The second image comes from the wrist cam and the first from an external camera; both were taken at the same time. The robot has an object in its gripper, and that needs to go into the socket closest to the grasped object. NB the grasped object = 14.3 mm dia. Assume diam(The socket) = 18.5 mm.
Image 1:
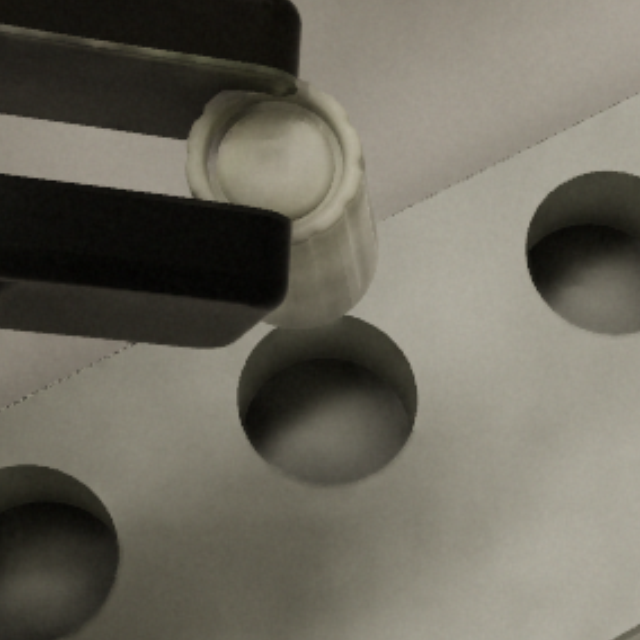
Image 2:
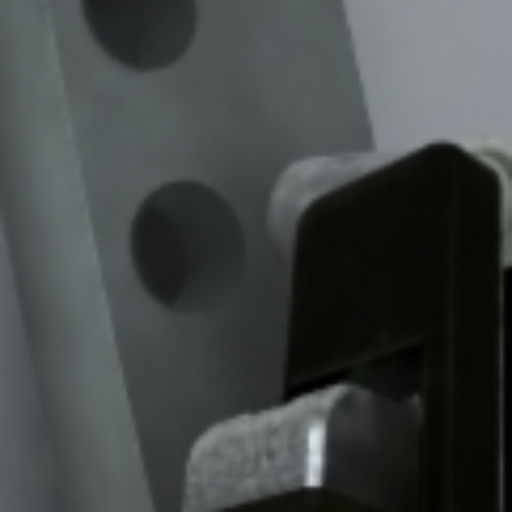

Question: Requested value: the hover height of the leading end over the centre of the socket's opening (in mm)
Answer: 35.8
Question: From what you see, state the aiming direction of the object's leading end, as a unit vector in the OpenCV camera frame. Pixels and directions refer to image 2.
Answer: [-0.68, 0.11, 0.73]
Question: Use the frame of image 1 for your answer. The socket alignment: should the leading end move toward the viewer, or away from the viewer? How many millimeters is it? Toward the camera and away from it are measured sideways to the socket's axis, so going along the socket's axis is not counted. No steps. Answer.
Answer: 3.6 mm toward
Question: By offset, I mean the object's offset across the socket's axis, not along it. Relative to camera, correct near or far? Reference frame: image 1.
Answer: Near
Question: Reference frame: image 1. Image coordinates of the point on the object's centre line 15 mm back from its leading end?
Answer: (285, 204)
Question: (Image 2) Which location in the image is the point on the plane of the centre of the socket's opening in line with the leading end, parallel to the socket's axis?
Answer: (162, 258)
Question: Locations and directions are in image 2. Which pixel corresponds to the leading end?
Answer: (315, 220)
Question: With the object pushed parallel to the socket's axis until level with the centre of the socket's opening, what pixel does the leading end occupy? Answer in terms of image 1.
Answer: (299, 364)
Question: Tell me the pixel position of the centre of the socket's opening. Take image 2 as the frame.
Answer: (189, 246)
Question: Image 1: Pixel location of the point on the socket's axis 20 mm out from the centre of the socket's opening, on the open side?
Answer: (329, 342)
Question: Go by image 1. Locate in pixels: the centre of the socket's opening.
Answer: (328, 398)
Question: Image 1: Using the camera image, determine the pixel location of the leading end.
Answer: (297, 250)
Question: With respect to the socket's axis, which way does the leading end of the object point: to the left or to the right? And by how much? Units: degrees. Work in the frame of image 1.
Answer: 3 degrees right
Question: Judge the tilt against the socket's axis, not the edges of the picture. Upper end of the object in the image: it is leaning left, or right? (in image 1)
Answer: left
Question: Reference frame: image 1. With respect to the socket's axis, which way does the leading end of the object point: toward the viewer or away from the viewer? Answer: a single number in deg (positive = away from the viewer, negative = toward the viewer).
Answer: 5
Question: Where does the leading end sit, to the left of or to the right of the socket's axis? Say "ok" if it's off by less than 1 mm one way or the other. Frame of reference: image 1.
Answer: left
